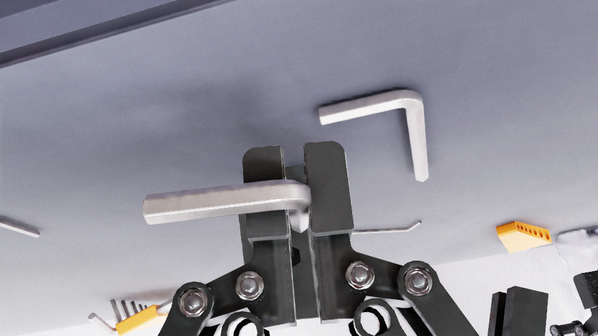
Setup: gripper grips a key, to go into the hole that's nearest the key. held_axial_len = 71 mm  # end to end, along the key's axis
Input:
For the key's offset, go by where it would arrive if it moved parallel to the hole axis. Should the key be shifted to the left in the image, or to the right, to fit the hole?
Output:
It should be shifted to the left.
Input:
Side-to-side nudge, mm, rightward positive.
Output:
-3.3 mm
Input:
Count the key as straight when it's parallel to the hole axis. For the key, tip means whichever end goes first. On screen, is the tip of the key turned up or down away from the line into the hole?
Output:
down
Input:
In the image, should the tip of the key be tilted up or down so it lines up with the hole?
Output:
up
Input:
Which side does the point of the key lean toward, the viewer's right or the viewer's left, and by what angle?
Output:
The viewer's left, 10°
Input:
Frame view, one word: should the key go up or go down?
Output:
down
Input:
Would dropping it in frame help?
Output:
Yes
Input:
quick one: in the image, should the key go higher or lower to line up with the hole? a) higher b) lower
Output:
b
